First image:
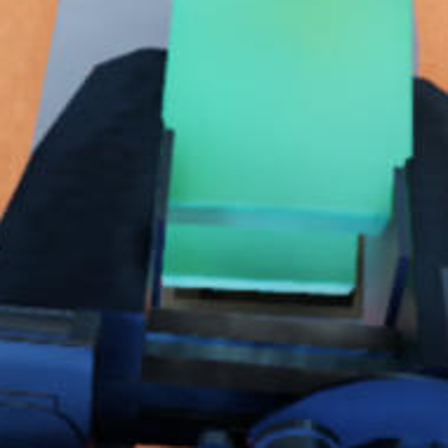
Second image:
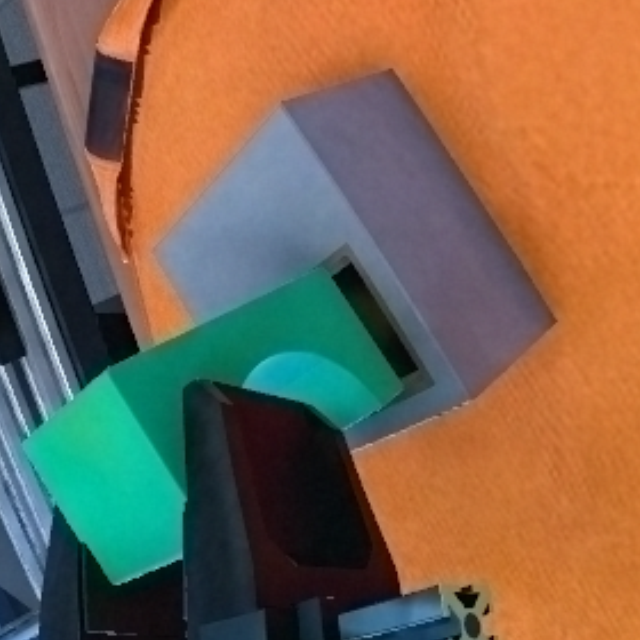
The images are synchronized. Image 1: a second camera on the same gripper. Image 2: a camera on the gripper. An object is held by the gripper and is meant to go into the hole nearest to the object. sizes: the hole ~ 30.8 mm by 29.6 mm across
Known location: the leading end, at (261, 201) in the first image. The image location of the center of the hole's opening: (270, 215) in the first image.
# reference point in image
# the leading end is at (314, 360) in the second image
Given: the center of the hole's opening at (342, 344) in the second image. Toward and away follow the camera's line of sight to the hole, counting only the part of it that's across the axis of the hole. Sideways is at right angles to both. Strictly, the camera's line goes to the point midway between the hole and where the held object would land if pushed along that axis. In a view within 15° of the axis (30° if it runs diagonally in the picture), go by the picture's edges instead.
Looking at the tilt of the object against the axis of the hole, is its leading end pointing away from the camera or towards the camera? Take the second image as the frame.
Away

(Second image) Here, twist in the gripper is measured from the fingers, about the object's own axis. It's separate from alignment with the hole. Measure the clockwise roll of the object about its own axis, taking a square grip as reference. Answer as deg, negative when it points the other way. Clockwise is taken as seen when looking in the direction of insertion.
-2

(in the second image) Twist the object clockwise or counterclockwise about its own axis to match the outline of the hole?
Clockwise
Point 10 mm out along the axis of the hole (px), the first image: (260, 201)
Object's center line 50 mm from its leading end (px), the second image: (150, 463)
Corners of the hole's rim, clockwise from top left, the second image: (269, 312), (346, 253), (425, 380), (337, 422)
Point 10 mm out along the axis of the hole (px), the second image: (311, 363)
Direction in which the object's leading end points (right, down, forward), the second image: [0.65, -0.23, 0.72]
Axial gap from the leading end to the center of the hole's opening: 8.8 mm
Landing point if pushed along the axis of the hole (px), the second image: (341, 343)
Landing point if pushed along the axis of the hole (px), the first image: (269, 214)
